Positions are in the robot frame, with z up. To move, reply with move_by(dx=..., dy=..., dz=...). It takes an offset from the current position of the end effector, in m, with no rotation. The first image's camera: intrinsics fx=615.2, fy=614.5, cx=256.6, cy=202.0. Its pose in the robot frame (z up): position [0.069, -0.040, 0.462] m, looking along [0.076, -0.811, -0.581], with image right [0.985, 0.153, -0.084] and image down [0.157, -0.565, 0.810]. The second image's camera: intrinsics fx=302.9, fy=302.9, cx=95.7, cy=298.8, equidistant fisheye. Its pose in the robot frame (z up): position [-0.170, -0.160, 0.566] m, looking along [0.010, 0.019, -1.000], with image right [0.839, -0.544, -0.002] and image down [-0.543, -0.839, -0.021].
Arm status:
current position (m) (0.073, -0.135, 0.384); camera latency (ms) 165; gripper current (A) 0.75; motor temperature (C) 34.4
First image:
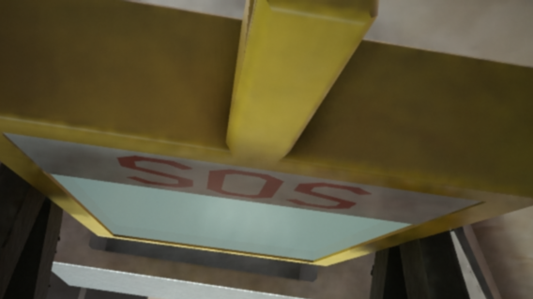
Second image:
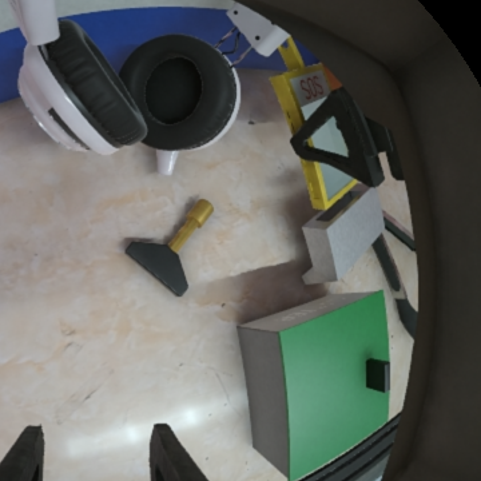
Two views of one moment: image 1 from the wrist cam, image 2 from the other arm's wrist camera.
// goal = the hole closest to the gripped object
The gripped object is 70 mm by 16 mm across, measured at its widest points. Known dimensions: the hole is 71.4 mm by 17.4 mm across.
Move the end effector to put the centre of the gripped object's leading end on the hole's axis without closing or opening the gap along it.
move_by(dx=-0.002, dy=-0.001, dz=0.002)
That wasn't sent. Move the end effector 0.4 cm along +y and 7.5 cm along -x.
move_by(dx=-0.075, dy=0.004, dz=0.000)
